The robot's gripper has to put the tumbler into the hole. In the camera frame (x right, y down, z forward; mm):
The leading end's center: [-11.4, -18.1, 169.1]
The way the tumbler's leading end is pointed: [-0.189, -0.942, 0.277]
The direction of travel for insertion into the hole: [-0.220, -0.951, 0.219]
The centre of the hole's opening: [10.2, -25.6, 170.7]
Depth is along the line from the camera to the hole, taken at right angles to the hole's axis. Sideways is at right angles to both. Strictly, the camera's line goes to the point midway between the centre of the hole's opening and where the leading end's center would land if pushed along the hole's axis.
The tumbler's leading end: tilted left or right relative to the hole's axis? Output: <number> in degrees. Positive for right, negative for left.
+2

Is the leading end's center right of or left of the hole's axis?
left

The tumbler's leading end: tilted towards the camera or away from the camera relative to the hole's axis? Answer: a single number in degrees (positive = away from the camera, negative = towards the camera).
+3
